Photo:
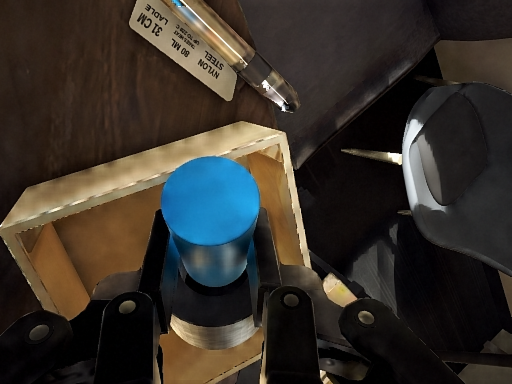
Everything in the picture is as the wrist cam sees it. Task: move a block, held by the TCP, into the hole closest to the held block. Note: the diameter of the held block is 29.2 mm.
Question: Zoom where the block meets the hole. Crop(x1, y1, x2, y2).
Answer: crop(70, 100, 350, 380)
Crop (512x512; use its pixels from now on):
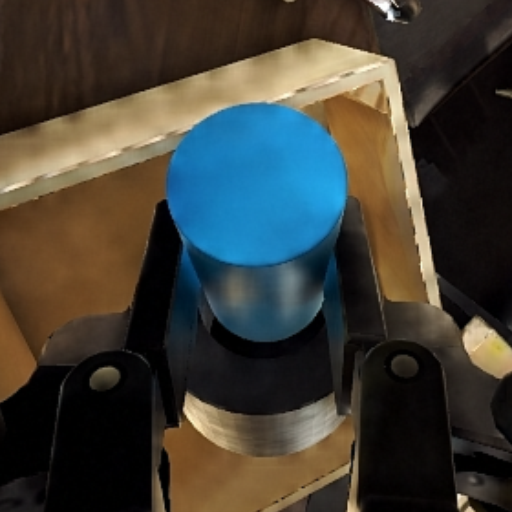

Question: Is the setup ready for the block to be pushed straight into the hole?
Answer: Not yet. Swing the block's rear end 10 degrees further from the camera, pivoting on its leading end. Then slide it straight in.

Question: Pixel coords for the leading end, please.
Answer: (266, 282)

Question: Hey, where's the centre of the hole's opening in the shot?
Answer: (266, 294)

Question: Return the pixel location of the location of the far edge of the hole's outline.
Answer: (262, 236)

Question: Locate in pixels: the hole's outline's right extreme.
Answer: (331, 287)

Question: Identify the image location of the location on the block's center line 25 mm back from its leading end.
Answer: (264, 248)

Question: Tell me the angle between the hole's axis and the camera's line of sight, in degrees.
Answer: 25

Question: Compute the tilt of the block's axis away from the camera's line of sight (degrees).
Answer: 16

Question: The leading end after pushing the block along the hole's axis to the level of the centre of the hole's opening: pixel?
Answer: (267, 293)

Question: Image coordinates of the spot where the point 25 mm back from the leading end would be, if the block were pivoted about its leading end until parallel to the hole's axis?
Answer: (263, 229)

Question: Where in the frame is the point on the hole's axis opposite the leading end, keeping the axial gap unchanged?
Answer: (265, 282)

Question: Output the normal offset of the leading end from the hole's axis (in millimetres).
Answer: 0
